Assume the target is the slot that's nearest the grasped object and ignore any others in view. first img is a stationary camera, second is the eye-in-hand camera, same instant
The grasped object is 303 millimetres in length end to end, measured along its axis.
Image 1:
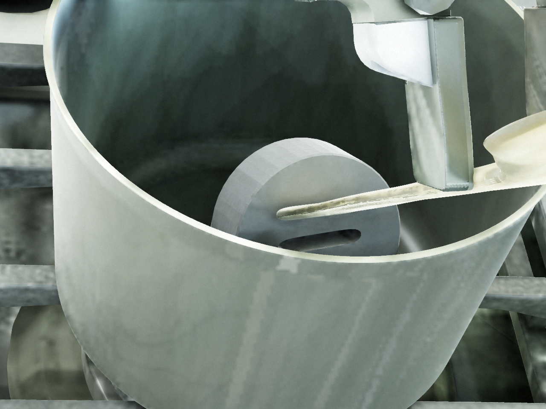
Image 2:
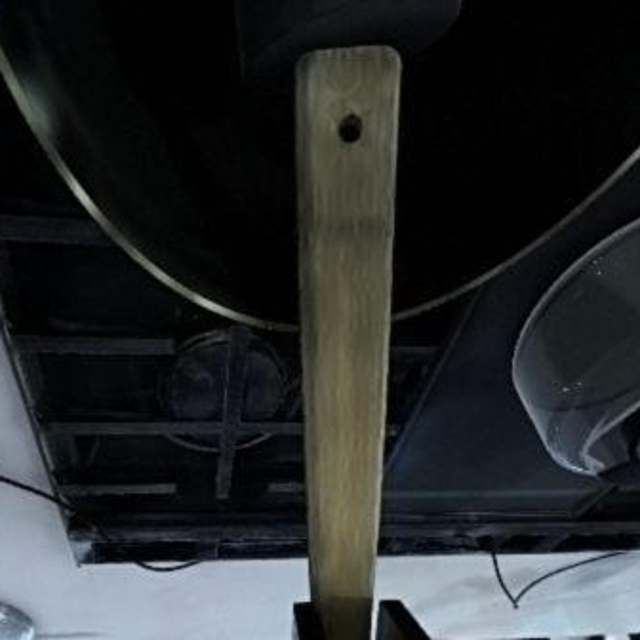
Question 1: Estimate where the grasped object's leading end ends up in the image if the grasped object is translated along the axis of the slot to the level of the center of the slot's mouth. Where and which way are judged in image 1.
(312,207)

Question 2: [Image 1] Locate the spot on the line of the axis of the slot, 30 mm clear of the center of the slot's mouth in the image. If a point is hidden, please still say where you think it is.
(358,268)

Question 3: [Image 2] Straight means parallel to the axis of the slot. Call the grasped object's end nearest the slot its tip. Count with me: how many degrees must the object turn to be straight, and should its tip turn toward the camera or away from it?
21 degrees, toward the camera.

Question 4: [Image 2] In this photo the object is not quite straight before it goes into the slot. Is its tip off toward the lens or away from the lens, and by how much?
Away from the lens, 21°

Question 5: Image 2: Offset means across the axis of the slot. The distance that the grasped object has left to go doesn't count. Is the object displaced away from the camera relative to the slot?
No

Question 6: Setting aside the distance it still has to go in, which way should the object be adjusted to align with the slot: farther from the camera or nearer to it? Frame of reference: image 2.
Farther

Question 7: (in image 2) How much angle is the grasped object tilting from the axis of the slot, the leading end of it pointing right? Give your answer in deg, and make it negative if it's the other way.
2

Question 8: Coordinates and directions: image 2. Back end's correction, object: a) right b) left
a

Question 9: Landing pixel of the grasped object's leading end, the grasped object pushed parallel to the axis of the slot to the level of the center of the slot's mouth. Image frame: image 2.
(346,36)

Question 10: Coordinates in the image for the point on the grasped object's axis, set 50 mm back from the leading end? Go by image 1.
(362,198)

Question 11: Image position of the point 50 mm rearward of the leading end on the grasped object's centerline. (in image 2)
(347,264)

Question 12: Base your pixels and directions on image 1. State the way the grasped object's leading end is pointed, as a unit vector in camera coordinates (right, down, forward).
[-0.24, 0.07, 0.97]

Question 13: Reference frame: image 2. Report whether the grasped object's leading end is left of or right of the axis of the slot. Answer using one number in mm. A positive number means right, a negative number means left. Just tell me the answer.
0

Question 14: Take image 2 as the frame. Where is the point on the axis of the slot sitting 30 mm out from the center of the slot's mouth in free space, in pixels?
(349,189)

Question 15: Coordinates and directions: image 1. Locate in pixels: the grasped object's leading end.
(316,210)

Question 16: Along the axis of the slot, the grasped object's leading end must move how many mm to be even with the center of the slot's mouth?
3 mm

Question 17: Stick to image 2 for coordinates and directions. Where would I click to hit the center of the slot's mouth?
(345,53)

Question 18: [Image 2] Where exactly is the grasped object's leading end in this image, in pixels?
(346,54)

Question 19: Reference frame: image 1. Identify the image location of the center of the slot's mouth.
(319,241)

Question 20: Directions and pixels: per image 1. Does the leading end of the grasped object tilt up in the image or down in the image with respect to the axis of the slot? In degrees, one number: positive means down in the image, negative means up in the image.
20

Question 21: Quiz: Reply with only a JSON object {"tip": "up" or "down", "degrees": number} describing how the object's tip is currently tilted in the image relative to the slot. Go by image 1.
{"tip": "down", "degrees": 20}
